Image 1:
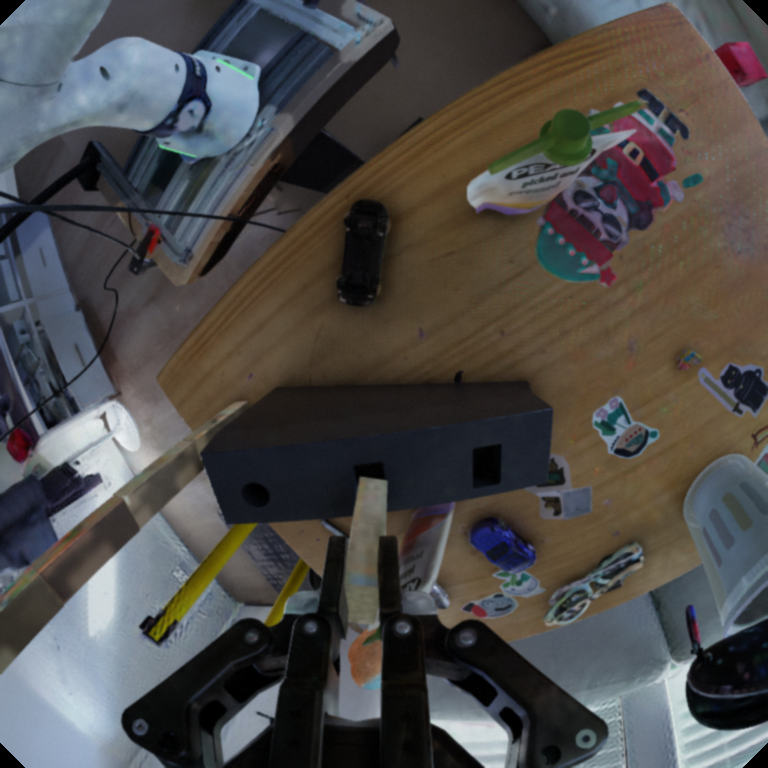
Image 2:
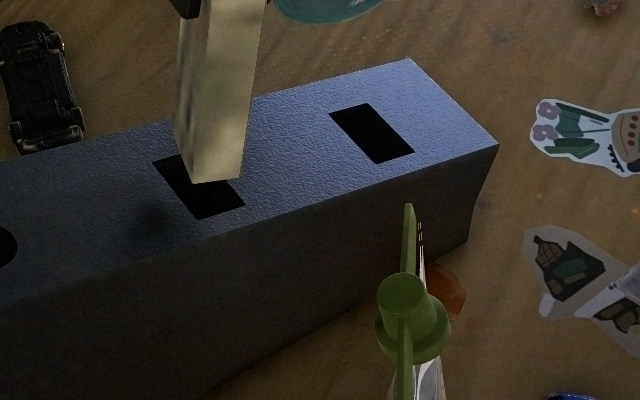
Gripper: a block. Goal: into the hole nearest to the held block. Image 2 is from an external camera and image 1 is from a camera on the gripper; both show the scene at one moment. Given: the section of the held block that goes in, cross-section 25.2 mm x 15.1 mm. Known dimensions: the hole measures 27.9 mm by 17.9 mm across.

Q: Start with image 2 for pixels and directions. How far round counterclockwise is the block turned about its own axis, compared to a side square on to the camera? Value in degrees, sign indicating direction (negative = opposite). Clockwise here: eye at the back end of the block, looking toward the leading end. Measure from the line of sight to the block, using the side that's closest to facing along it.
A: 20
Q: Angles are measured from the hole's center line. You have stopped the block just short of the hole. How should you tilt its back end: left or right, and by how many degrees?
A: Right, 4°
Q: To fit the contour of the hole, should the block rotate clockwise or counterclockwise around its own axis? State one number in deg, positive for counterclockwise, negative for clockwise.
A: 15
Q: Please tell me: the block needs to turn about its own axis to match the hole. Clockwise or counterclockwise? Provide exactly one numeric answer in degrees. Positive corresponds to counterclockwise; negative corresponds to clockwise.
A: 15
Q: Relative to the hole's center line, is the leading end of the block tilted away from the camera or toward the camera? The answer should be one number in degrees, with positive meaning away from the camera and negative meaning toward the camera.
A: 3
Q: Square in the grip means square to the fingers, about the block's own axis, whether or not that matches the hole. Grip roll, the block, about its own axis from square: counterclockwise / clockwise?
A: clockwise
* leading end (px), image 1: [370, 497]
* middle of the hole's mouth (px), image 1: [369, 484]
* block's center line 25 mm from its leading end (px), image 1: [367, 525]
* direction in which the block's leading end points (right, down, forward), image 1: [0.03, -0.29, 0.96]
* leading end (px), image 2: [205, 153]
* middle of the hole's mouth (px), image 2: [198, 183]
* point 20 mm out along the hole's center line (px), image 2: [209, 134]
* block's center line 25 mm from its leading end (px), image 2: [212, 89]
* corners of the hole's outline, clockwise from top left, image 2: [150, 161], [199, 148], [246, 205], [197, 220]
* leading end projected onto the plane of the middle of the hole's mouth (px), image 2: [198, 183]
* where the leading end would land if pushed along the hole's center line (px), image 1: [369, 484]
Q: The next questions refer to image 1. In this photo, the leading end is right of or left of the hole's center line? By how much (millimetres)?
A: 0.0 mm
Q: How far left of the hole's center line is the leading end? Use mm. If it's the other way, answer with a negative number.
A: 0.0
